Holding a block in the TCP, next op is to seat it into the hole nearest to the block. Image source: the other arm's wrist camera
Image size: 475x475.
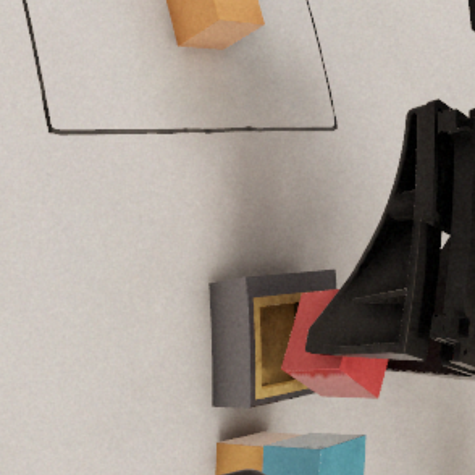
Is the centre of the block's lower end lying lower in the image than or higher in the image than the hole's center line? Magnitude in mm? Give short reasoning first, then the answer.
Leading end at (312, 345), hole at (285, 343)
Gap along the axis ≈ 20.0 mm
Pushed straight in, it lands at (285, 347)
Its miss has a component of 3.8 px toward the bottom of the picture
Scale that way ≈ 1.93 px/mm
Offset = 3.8 / 1.93 = 2.0 mm
So: 2.0 mm lower
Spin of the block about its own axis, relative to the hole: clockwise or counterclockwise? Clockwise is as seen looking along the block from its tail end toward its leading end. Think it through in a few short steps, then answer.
Across its leading end, its midline runs from (301, 383) to (322, 308)
Matched to the hole, that would run from (312, 385) to (311, 305)
So it's rolled about 27° clockwise
So: clockwise
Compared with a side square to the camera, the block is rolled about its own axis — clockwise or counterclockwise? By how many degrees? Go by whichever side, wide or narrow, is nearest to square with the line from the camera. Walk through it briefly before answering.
Across its leading end, its midline runs from (301, 383) to (322, 308)
Square to the camera, that would run from (310, 385) to (313, 305)
So it's rolled about 22° clockwise
So: 22° clockwise
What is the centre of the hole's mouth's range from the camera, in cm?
44.1 cm
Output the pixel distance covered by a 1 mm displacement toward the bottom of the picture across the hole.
1.9
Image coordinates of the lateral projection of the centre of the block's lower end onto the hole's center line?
(312, 341)
